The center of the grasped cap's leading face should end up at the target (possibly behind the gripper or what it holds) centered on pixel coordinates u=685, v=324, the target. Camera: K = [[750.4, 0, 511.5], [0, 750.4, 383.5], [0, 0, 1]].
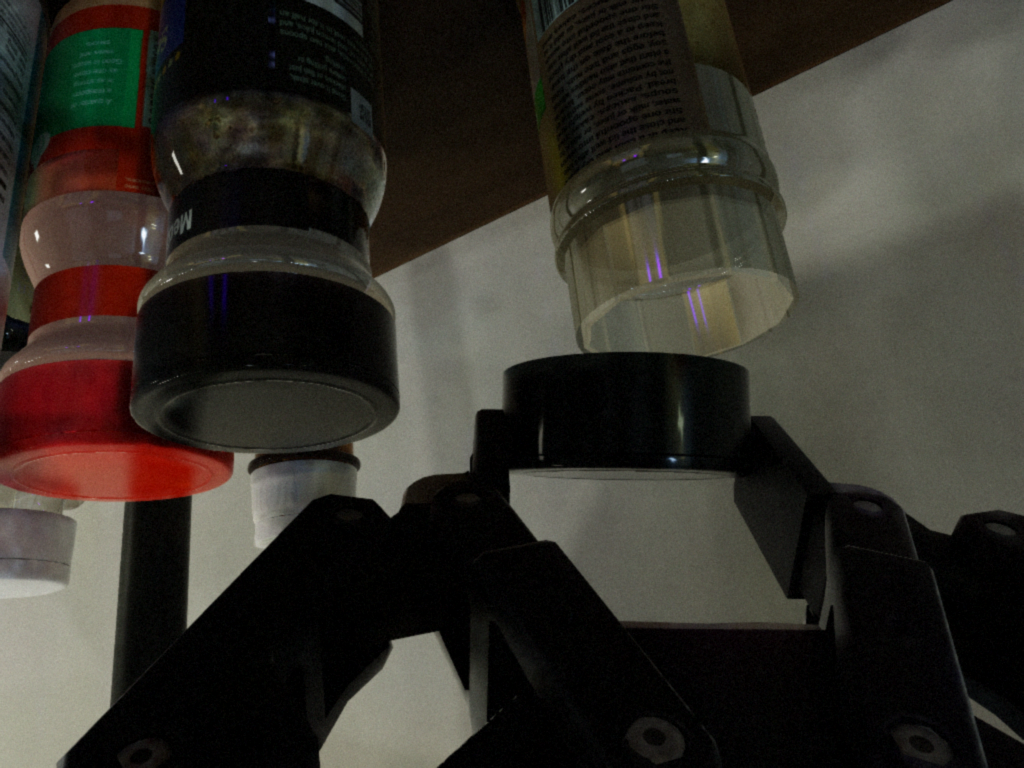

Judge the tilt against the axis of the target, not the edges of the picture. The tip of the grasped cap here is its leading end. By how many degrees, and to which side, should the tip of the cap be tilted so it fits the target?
10° to the left
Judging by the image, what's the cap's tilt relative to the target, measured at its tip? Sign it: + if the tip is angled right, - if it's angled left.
10°
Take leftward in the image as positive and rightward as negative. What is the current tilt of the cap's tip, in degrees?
-10°
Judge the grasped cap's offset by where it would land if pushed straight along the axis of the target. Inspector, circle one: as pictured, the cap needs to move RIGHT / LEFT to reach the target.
Right
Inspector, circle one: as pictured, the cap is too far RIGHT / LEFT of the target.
Left
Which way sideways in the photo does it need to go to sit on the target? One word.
right
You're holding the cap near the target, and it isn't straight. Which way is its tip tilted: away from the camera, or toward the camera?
toward
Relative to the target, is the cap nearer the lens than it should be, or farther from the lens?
Nearer
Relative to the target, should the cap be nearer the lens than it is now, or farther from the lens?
Farther
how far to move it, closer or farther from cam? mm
farther, 4.2 mm
